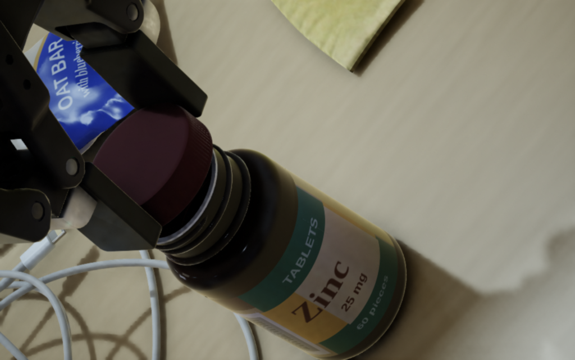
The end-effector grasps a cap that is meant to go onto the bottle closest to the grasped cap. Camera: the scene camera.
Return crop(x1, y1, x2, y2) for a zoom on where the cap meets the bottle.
crop(40, 50, 290, 300)
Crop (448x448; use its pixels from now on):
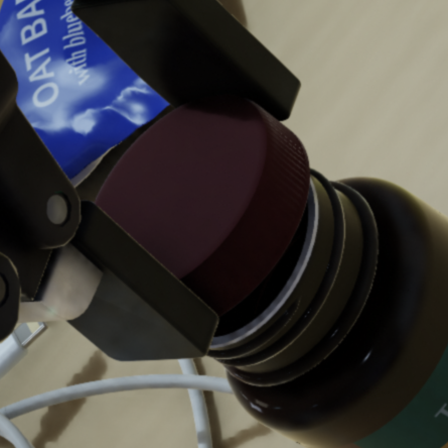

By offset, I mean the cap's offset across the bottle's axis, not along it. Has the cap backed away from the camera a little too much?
Yes

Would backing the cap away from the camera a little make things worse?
Yes
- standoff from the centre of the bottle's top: 4.3 mm
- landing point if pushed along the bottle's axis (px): (232, 238)

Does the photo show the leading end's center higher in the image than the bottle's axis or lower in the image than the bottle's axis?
higher

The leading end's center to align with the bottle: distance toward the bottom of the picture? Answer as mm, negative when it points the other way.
1.1
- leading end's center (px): (214, 227)
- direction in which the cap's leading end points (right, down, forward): [0.60, 0.52, 0.60]

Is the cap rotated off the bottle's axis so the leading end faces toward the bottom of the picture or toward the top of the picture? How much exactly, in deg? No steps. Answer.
7° down

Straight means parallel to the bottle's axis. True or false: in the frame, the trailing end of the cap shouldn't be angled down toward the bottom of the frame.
False
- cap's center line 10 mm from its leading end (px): (176, 196)
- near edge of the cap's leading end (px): (277, 264)
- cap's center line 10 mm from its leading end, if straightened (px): (173, 203)
